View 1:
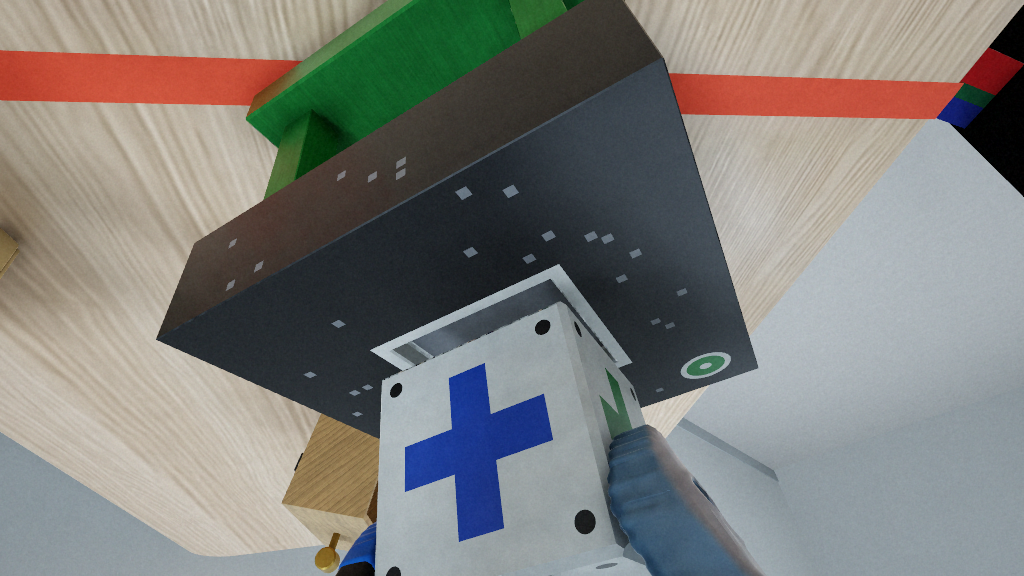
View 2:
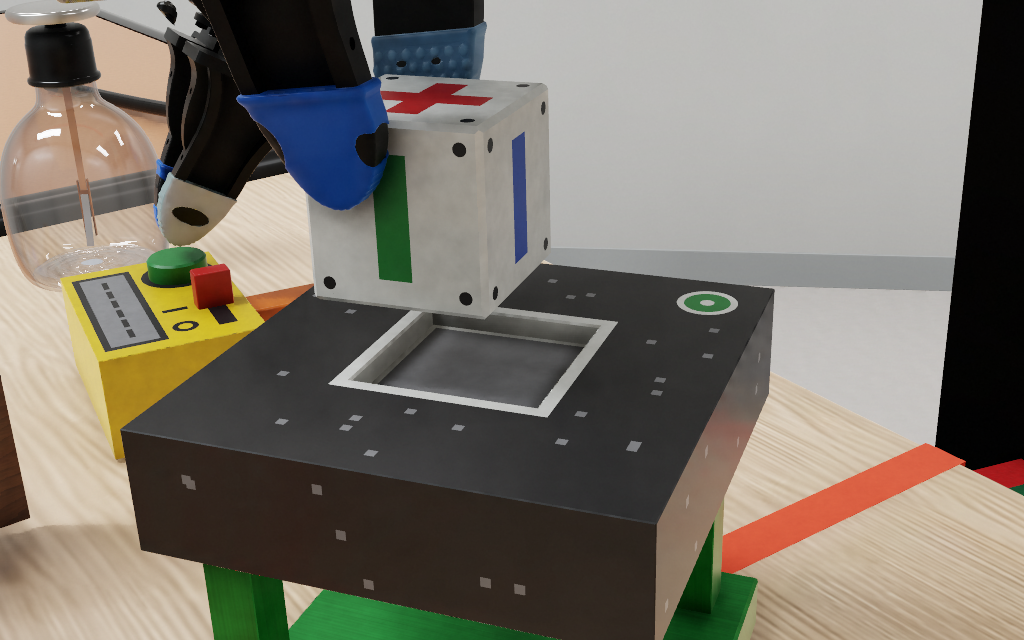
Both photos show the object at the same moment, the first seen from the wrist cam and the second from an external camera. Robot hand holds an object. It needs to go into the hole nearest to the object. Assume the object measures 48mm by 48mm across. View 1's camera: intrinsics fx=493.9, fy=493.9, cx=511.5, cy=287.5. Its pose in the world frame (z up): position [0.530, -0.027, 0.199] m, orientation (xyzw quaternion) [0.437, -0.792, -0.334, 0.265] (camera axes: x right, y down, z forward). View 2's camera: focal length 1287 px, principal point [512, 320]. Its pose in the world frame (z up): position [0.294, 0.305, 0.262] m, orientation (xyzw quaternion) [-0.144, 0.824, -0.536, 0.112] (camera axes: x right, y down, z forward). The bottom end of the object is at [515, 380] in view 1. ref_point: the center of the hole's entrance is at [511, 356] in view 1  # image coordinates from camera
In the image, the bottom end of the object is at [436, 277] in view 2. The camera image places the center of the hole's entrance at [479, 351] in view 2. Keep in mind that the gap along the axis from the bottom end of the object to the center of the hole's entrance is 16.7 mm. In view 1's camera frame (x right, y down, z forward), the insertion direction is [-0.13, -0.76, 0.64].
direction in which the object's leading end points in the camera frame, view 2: [0.03, 0.92, 0.39]
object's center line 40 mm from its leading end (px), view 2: [429, 129]
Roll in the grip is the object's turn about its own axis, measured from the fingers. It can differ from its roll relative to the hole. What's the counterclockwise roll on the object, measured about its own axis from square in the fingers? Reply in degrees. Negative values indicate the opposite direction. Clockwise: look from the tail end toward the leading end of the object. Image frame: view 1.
-1
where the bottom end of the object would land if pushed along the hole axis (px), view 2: [440, 335]
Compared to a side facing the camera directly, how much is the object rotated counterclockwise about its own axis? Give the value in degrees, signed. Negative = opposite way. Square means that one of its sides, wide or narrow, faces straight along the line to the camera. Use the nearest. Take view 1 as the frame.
+24
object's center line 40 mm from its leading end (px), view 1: [543, 554]
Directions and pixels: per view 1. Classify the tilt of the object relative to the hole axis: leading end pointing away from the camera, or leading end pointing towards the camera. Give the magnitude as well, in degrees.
0°
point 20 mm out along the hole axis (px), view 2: [476, 280]
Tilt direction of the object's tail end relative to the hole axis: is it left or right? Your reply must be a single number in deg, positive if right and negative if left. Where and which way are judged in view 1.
+1
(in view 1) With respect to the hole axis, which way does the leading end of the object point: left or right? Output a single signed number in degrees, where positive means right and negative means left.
-1
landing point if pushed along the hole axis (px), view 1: [507, 327]
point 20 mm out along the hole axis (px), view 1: [521, 418]
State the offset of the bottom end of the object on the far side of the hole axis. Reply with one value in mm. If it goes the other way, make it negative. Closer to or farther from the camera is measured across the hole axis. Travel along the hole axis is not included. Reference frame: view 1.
-15.5
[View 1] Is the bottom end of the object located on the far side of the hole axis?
no
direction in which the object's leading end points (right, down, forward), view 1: [-0.14, -0.76, 0.64]
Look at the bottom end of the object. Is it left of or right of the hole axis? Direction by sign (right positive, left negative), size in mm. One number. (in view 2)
-10.2
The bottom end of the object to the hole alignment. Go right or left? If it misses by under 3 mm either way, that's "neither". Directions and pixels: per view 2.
right
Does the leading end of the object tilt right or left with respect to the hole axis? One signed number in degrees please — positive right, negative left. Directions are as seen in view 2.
0
